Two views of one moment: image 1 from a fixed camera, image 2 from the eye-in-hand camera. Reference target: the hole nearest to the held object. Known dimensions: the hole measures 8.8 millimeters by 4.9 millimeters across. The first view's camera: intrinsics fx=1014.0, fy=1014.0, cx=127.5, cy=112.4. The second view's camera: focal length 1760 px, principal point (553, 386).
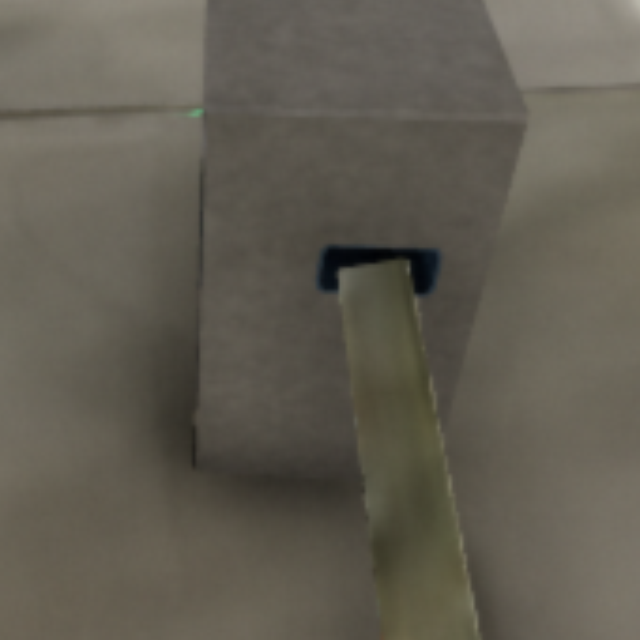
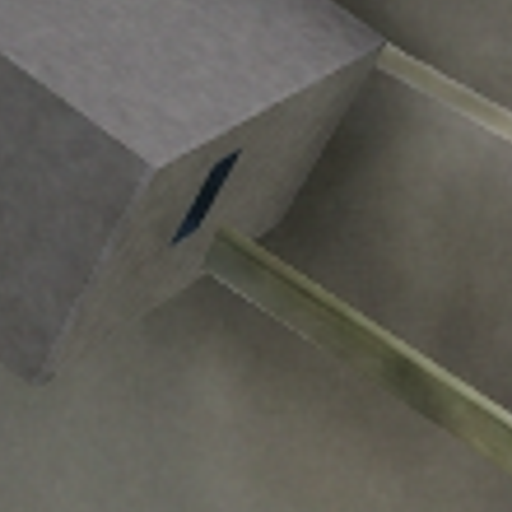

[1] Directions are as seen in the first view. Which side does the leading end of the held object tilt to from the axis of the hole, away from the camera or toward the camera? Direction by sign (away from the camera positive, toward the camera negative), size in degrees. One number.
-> -5
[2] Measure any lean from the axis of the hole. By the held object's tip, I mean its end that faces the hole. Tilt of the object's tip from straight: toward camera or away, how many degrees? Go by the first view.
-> Toward, 5°
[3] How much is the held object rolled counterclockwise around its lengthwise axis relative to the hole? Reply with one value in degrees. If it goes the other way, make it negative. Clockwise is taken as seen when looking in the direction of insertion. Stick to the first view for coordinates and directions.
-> 18
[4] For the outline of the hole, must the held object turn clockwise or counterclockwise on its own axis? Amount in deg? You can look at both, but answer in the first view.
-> 18° clockwise
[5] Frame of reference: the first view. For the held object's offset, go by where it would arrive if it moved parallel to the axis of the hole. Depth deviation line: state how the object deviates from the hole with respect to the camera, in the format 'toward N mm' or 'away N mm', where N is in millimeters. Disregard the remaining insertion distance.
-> toward 3.7 mm
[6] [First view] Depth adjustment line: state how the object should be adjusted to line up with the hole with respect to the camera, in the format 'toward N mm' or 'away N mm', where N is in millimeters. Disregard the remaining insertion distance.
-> away 3.7 mm
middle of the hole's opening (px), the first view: (378, 270)
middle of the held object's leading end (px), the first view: (373, 269)
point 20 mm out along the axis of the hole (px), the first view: (416, 499)
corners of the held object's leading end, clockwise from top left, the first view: (336, 269), (407, 257), (410, 268), (340, 280)
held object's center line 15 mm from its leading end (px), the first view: (401, 453)
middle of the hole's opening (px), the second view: (206, 197)
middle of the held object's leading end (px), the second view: (212, 246)
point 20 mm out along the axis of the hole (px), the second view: (401, 343)
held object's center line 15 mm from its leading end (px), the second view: (368, 349)
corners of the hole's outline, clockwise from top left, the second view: (214, 164), (242, 148), (197, 228), (169, 246)
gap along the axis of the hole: 3.3 mm
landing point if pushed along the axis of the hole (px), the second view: (179, 221)
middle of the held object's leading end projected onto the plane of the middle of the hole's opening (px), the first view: (367, 237)
